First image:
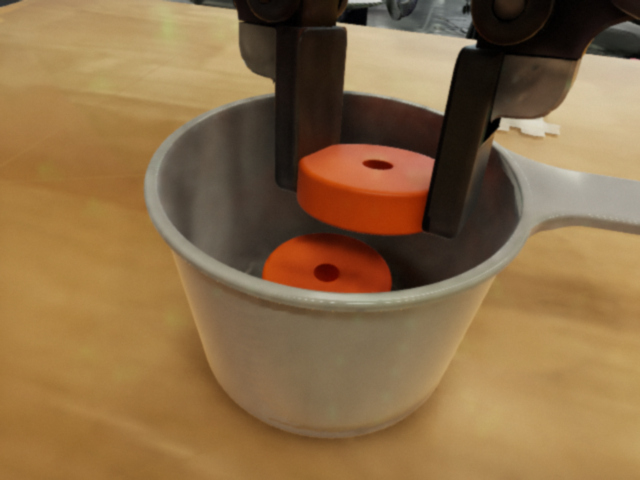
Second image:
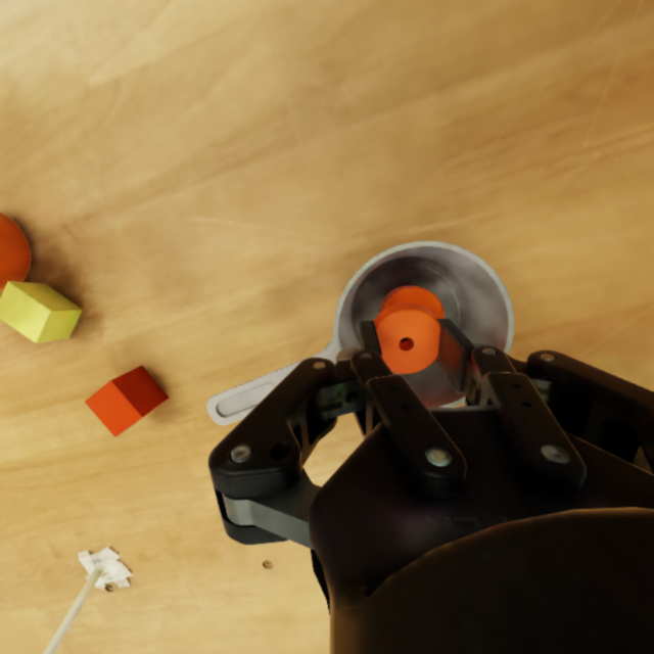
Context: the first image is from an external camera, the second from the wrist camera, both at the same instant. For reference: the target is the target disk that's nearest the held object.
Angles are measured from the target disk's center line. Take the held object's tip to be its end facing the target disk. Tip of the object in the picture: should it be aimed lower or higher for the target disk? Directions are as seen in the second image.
lower
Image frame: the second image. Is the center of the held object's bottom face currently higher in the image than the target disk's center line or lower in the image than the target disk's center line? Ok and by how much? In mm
Lower, 4.7 mm
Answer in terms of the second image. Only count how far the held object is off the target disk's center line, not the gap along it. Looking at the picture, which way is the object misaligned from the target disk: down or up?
Down
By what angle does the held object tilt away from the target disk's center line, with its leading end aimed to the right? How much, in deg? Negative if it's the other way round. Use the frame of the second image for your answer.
-6
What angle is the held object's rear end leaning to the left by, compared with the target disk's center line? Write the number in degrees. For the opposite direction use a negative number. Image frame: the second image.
-6
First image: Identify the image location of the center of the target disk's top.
(327, 272)
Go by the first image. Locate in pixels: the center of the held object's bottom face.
(370, 203)
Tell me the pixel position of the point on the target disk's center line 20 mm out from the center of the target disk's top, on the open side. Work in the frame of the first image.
(331, 216)
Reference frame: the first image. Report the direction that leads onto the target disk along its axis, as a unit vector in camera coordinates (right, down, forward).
[-0.04, 0.76, 0.65]
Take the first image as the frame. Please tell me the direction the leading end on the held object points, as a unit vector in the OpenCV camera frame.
[-0.07, 0.89, 0.46]
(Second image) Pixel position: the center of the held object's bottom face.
(403, 335)
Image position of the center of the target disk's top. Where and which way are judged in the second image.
(412, 317)
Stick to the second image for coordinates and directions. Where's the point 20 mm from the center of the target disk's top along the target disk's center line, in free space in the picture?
(418, 324)
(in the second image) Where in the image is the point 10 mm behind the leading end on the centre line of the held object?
(407, 343)
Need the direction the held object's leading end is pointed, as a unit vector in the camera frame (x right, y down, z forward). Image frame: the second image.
[0.01, -0.41, 0.91]
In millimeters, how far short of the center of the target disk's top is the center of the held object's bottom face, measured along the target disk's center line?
25.0 mm
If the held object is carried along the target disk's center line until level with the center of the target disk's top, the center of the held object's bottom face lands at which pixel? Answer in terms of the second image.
(398, 325)
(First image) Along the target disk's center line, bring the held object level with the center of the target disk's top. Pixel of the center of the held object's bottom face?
(360, 274)
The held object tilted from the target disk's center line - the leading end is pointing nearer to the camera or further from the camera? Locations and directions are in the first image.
Nearer
